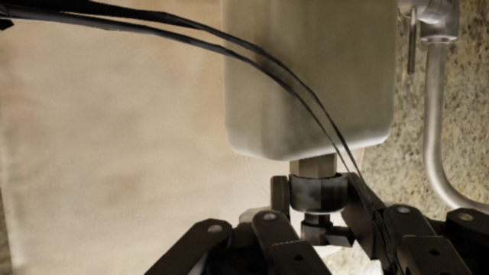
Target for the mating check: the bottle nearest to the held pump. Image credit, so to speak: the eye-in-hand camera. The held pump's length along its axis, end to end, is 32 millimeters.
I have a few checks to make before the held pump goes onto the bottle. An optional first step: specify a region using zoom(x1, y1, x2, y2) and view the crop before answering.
zoom(230, 120, 370, 260)
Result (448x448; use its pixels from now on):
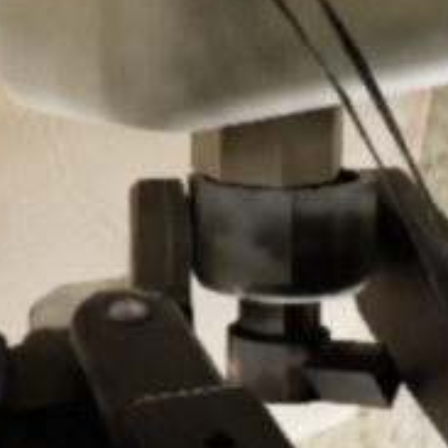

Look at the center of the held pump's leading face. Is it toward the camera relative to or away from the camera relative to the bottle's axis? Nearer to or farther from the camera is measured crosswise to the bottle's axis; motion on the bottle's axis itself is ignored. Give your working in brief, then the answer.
Leading end at [280, 172], bottle at [266, 167]
Gap along the axis ≈ 2.1 mm
Pushed straight on, it lands at [280, 157]
Its miss has a component of 10.3 px away from the camera
Scale that way ≈ 1.87 px/mm
Offset = 10.3 / 1.87 = 5.5 mm
Answer: away

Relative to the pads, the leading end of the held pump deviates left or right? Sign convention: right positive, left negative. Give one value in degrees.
3

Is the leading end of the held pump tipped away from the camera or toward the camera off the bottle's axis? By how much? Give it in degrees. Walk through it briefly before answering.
Leading end at [280, 172]
30 mm back along its center line: [277, 385]
If it were straight, that would be at [276, 377]
The difference has a component of 8.3 px toward the camera
At about 3.12 px/mm, that's 8.3 / 3.12 = 2.7 mm
Its rear end leans asin(2.7 / 30) = 5° that way, so its leading end points away from the camera
Answer: away, 5 deg

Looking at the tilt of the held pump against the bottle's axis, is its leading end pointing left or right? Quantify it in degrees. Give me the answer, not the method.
0 deg
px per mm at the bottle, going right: 7.7
